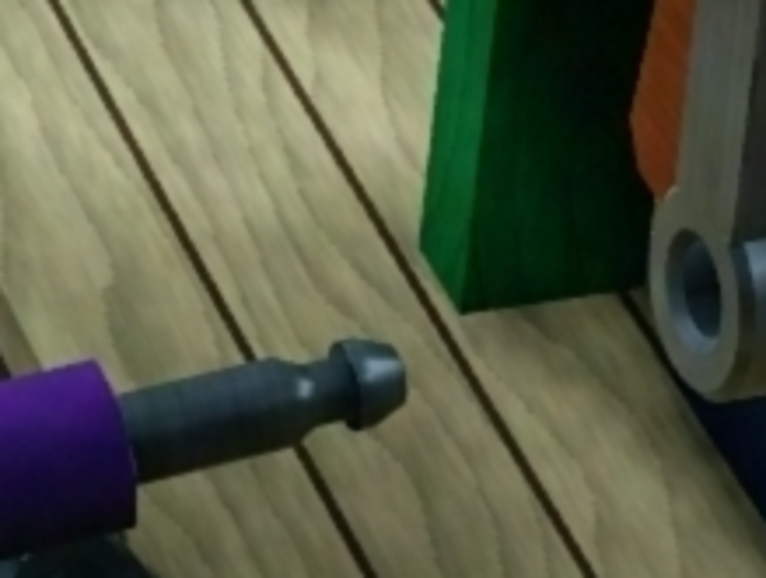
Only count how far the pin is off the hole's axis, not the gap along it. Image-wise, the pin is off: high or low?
Low
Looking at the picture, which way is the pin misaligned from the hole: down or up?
Down
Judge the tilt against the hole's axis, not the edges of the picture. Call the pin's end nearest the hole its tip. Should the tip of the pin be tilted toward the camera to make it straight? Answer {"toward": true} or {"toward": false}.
{"toward": false}
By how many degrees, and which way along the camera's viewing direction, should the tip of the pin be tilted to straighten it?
4° away from the camera
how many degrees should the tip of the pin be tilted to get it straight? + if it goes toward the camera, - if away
-4°
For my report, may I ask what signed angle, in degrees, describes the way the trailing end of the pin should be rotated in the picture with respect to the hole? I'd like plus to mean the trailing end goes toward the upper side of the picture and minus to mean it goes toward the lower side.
+4°
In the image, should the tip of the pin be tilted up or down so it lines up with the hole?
down
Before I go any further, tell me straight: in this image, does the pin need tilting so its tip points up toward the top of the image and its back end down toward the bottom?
No
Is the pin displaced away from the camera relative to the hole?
Yes
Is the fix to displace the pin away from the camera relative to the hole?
No
